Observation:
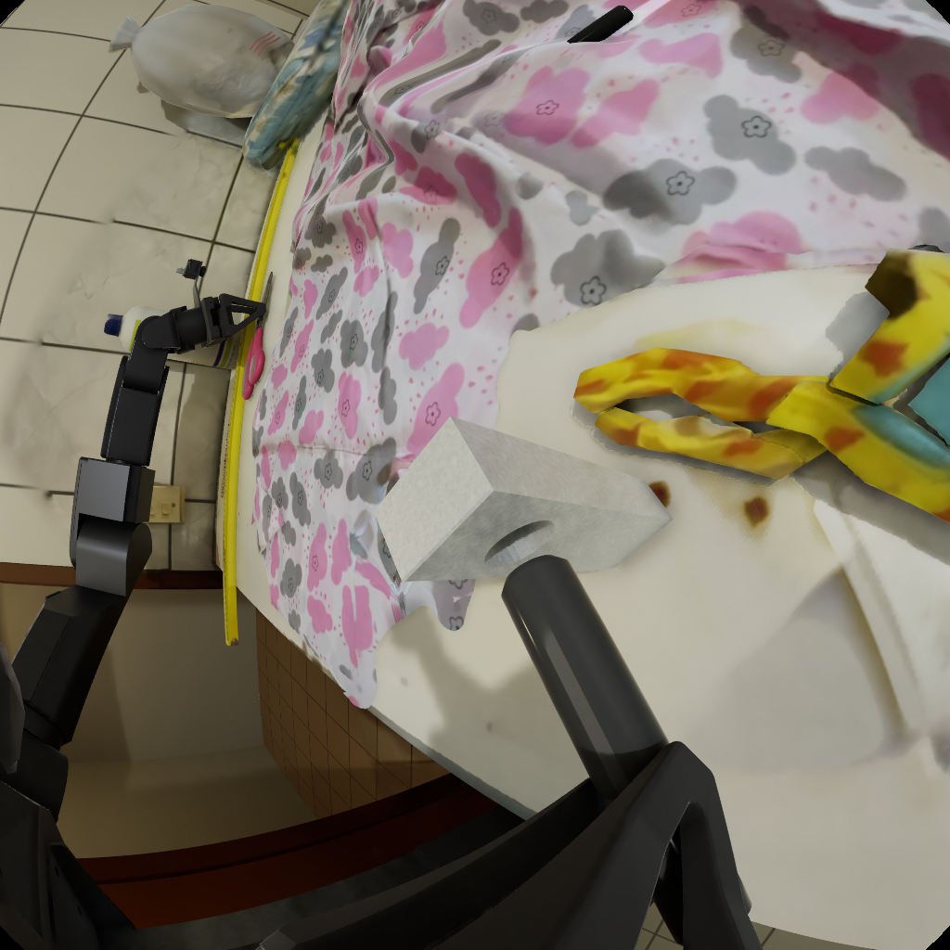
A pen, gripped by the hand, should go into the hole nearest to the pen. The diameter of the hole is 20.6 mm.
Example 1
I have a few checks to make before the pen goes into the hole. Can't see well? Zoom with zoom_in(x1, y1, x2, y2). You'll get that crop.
zoom_in(300, 440, 710, 850)
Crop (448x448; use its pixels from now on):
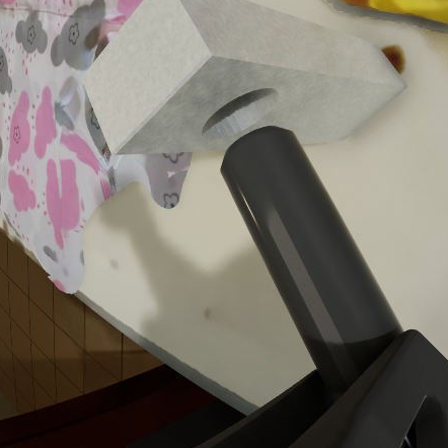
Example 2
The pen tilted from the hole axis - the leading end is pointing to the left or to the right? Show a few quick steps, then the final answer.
Leading end at [252, 143]
50 mm back along its center line: [355, 339]
If it were straight, that would be at [361, 334]
The difference has a component of 7.8 px to the left
At about 4.9 px/mm, that's 7.8 / 4.9 = 1.6 mm
Its tail end leans asin(1.6 / 50) = 2° that way, so its leading end points to the right
Answer: right
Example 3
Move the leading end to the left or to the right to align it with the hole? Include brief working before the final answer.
Leading end at [252, 143], hole at [240, 115]
Gap along the axis ≈ 7.6 mm
Pushed straight in, it lands at [237, 116]
Its miss has a component of 3.7 px to the left
Scale that way ≈ 4.23 px/mm
Offset = 3.7 / 4.23 = 0.9 mm
Answer: right
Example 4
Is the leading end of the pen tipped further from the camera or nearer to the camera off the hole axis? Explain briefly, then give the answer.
If it were straight, the pen would be seen about 72° from end-on
It's seen about 70° from end-on
Its tail end leans 72 - 70 = 2° nearer to the camera, so its leading end points further from the camera
Answer: further
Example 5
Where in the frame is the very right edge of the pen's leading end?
[284, 125]
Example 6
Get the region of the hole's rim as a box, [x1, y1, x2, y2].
[201, 88, 278, 139]
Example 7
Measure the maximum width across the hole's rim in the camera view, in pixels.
87 px
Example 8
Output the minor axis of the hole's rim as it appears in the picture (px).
31 px
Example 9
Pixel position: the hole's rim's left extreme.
[202, 136]
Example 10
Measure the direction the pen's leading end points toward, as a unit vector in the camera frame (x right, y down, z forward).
[-0.38, -0.73, 0.56]
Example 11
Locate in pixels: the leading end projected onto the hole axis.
[255, 141]
